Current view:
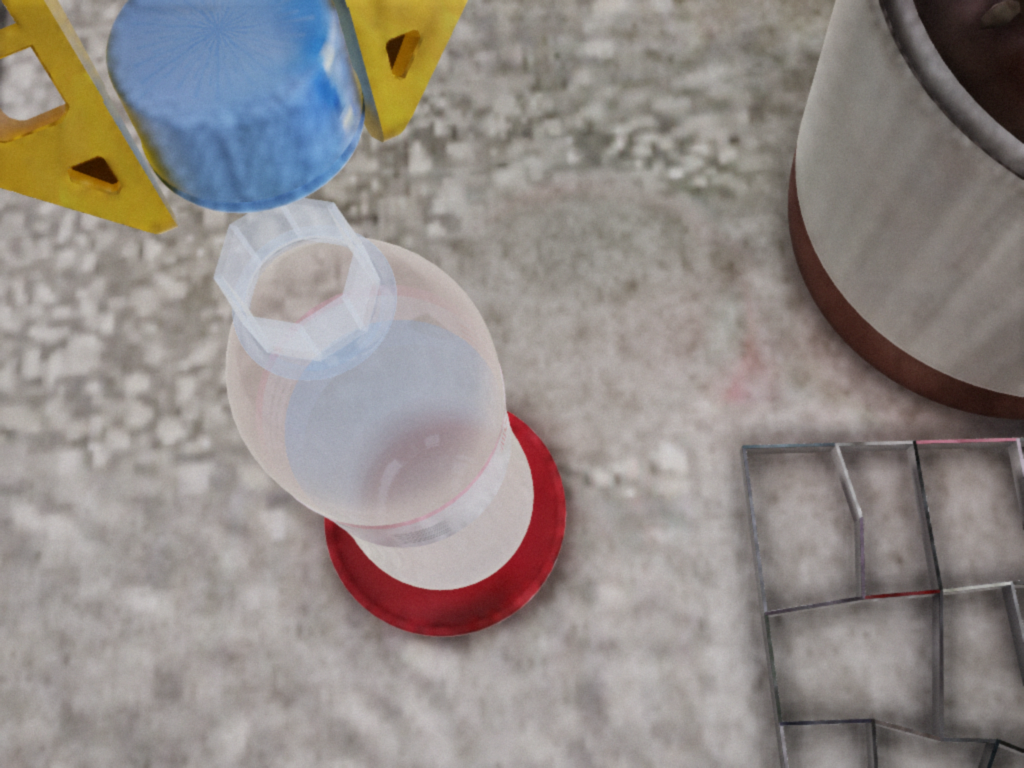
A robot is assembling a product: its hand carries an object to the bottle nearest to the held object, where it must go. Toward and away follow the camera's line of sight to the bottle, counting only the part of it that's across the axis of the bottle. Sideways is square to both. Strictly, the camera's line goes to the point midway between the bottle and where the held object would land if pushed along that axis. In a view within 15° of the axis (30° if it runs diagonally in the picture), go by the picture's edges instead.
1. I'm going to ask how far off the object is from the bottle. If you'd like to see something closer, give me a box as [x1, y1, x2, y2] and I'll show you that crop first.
[70, 0, 640, 570]
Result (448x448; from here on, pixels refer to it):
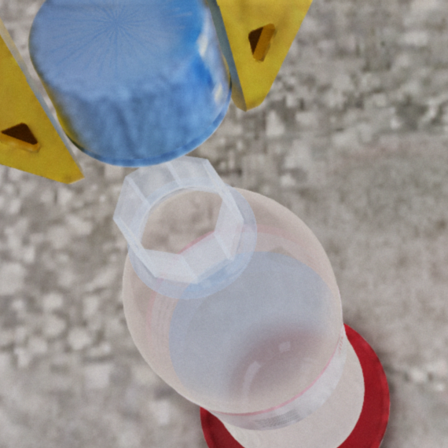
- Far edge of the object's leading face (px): (112, 44)
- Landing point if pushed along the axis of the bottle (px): (192, 181)
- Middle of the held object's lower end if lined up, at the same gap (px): (120, 126)
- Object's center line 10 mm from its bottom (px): (131, 60)
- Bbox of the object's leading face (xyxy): [61, 33, 232, 169]
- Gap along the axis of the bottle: 35.0 mm
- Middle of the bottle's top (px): (171, 204)
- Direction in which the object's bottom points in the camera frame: [0.06, 0.46, 0.89]
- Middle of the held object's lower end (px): (146, 98)

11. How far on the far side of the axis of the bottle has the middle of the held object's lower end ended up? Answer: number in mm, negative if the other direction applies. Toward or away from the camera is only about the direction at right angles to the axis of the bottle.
+2.5

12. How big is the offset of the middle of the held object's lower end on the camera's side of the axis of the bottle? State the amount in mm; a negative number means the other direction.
-2.5

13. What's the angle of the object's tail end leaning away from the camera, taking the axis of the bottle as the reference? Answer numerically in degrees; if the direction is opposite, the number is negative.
+7

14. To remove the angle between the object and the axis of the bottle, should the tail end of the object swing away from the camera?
No
